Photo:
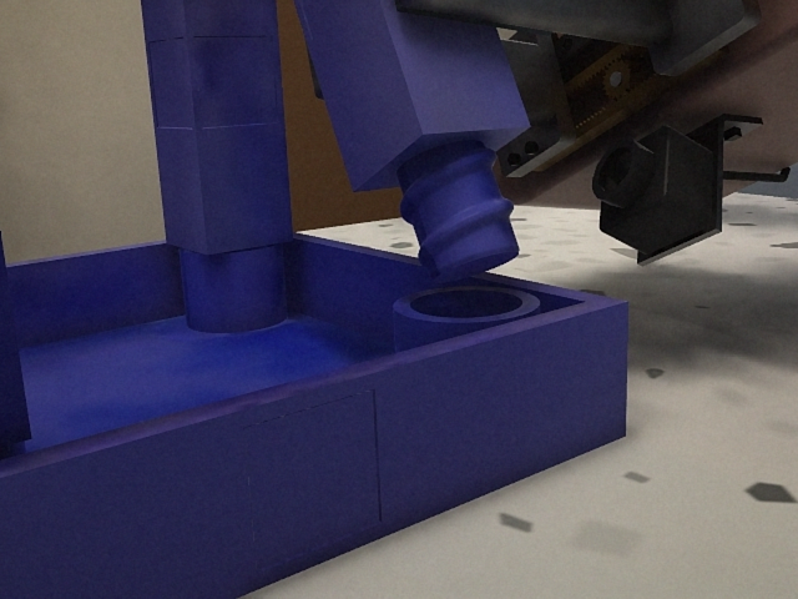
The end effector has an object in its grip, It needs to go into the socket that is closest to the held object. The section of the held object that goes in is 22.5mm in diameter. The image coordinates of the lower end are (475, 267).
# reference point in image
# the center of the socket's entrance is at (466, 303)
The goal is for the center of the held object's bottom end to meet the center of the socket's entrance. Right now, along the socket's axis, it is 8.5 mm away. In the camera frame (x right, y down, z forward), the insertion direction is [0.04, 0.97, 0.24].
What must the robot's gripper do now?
Swing the object's top 16.5° right and 21.8° closer to the camera, pivoting on its lower end. Shift the object 2.3 mm left and 2.2 mm farther from the camera. Then guide it straight in.
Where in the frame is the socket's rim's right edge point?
(523, 301)
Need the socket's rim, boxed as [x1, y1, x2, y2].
[410, 290, 522, 317]
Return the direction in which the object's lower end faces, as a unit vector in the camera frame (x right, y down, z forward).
[0.30, 0.94, -0.15]
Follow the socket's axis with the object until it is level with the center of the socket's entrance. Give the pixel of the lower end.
(476, 305)
